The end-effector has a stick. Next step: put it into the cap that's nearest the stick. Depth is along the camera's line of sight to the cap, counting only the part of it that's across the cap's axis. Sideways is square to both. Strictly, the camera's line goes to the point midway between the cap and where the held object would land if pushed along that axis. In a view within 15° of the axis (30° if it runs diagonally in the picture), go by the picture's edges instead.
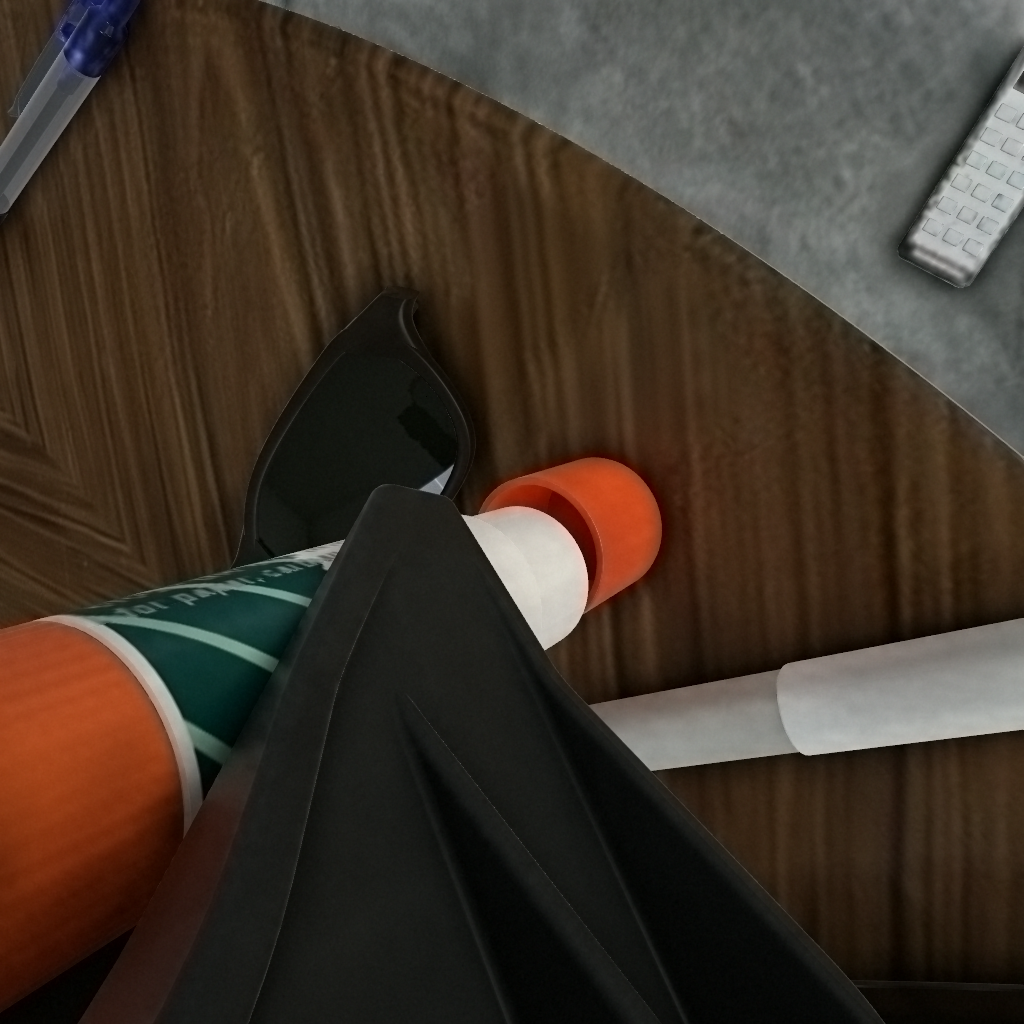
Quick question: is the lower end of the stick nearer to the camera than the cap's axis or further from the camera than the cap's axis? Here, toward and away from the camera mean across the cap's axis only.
Nearer

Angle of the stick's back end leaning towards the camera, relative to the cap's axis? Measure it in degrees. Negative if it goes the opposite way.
+6.9

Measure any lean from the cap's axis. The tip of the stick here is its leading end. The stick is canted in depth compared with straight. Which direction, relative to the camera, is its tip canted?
Away from the camera

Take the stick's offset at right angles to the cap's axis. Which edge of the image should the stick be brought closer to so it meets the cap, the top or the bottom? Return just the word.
top

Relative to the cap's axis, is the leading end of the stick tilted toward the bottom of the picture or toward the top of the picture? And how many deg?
Down, 1.2 deg

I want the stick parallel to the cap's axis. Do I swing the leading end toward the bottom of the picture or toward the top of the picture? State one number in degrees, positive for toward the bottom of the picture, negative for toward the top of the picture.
-1.2
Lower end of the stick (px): [521, 578]
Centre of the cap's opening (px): [535, 552]
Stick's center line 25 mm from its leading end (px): [437, 615]
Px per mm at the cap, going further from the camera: 4.7
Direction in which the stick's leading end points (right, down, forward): [0.47, -0.14, 0.87]
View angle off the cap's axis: 35.5 deg
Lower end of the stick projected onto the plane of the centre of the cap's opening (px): [555, 561]
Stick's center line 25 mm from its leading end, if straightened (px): [423, 625]
